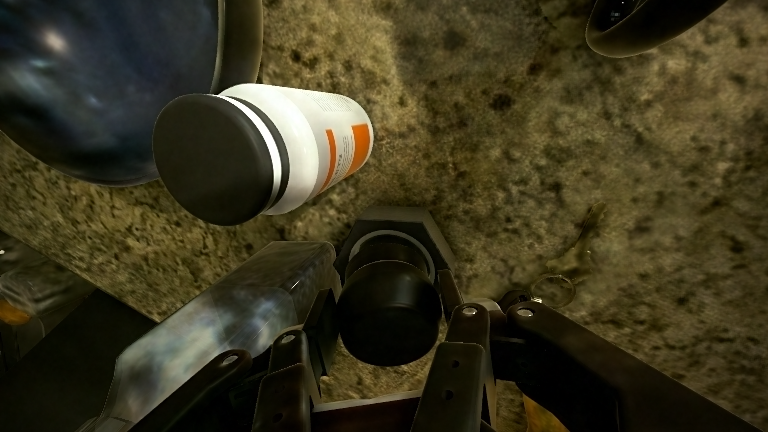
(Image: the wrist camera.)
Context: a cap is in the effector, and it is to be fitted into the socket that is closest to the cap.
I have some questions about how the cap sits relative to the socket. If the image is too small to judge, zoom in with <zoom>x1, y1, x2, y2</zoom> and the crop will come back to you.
<zoom>260, 200, 450, 390</zoom>
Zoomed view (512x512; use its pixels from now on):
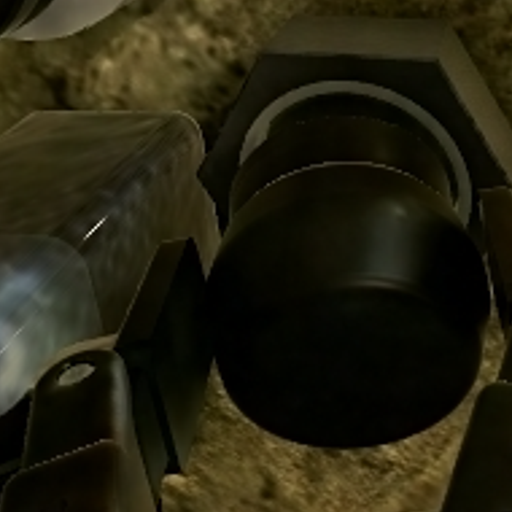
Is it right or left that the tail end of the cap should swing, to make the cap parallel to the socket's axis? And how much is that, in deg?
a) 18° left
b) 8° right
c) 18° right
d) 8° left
a
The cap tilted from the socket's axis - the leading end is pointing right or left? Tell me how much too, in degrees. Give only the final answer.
18° left
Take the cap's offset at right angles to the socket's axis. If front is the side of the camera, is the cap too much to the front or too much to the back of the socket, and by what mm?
Too much to the front, 3.2 mm.
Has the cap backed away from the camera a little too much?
No
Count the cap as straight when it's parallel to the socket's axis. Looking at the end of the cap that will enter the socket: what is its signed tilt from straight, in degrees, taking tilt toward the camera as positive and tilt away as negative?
4°
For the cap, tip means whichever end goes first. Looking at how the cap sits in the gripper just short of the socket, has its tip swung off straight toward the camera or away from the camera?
Its tip has swung 4° toward the camera.
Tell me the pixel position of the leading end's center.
[340, 204]
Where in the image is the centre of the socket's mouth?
[351, 190]
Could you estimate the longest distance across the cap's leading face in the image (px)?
221
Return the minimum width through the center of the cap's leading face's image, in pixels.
167
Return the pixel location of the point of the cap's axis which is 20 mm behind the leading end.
[345, 275]
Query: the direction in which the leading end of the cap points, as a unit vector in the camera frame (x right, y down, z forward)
[-0.04, -0.50, 0.86]
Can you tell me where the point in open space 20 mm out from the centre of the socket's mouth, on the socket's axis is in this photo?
[331, 240]
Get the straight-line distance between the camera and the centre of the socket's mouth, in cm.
18.1 cm
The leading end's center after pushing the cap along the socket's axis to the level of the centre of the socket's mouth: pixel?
[351, 177]
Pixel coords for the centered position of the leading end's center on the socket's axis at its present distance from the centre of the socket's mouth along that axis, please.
[339, 218]
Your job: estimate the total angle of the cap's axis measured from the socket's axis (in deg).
18
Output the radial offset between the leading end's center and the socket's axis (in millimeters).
3.3
